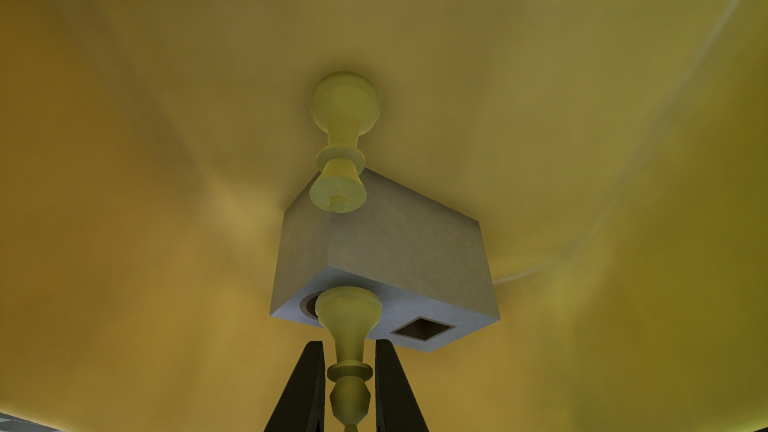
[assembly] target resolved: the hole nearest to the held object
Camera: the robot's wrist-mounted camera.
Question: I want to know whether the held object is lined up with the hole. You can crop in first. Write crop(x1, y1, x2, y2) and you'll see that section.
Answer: crop(250, 192, 490, 432)
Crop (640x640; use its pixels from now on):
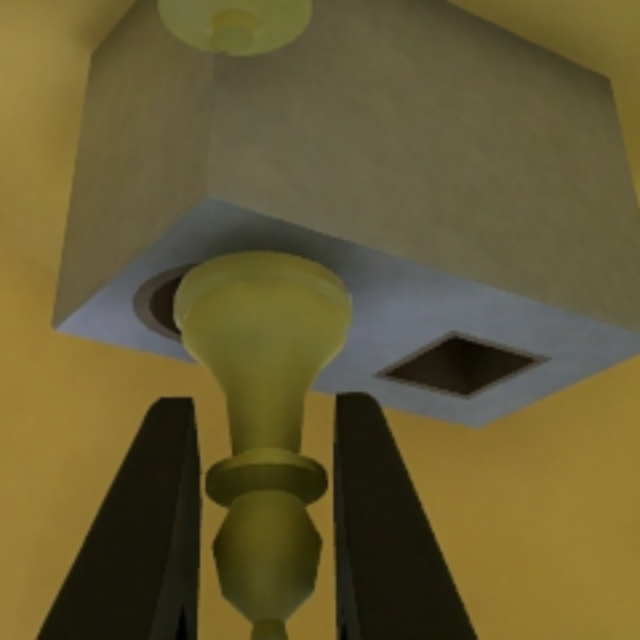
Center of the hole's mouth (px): [242, 309]
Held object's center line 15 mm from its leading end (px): [261, 451]
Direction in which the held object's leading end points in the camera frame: [-0.05, -0.71, 0.71]
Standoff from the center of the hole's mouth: 3 mm
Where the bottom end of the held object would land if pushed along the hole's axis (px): [264, 272]
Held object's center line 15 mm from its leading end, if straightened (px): [261, 460]
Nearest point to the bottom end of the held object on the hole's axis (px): [241, 335]

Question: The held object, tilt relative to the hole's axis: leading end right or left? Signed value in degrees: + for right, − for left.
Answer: 0.0

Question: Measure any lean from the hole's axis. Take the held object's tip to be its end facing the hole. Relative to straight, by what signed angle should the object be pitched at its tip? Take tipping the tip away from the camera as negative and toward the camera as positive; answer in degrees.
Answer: +7.0°

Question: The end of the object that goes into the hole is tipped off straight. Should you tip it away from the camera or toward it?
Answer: toward

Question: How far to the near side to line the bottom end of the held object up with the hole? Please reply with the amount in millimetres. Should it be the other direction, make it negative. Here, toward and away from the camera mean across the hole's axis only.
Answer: -8
